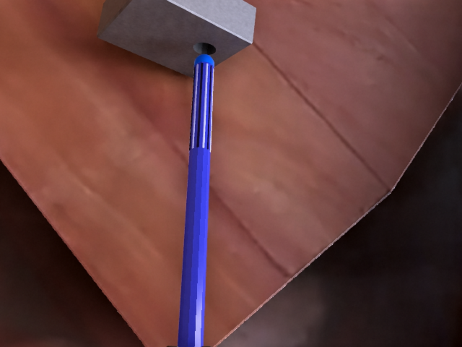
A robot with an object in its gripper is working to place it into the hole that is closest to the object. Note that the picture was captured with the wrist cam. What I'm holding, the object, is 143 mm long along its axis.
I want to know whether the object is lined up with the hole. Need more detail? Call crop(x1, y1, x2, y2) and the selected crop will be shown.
crop(170, 20, 310, 160)
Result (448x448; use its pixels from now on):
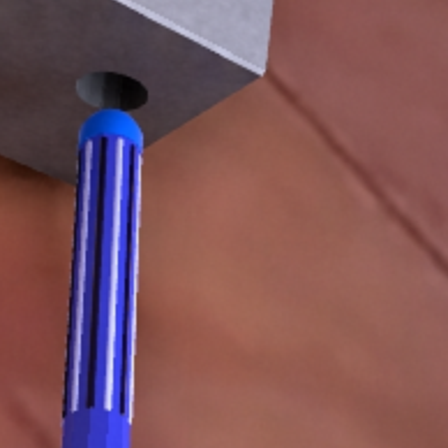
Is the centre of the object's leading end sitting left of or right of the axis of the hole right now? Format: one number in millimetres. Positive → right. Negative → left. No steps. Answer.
0
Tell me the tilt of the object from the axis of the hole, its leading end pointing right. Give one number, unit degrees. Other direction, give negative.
-4
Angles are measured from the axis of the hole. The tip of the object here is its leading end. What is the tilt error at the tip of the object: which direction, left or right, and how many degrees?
Left, 4°
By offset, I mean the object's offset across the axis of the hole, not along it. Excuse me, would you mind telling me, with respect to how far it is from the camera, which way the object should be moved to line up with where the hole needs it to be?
Farther from the camera
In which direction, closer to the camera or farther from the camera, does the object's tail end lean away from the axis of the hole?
closer
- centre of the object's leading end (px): [111, 124]
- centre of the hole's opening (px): [111, 92]
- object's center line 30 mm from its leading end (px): [99, 363]
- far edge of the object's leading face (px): [108, 145]
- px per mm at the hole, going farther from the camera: 4.7
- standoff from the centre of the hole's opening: 6 mm
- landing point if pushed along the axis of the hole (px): [118, 72]
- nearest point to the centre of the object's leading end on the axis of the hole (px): [104, 143]
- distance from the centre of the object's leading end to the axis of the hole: 4 mm
